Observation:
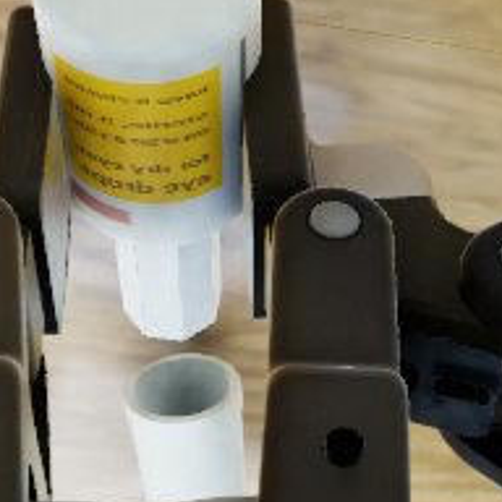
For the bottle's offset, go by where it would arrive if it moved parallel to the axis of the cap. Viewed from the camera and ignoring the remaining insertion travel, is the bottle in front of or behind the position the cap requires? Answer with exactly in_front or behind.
in_front

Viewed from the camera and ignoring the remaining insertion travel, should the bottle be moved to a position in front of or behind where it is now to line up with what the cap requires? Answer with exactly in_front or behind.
behind

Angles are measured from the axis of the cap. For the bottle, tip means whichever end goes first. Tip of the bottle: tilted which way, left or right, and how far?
2° to the left

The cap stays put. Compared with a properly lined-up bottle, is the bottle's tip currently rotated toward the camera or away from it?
The tip is rotated 24° away from the camera.
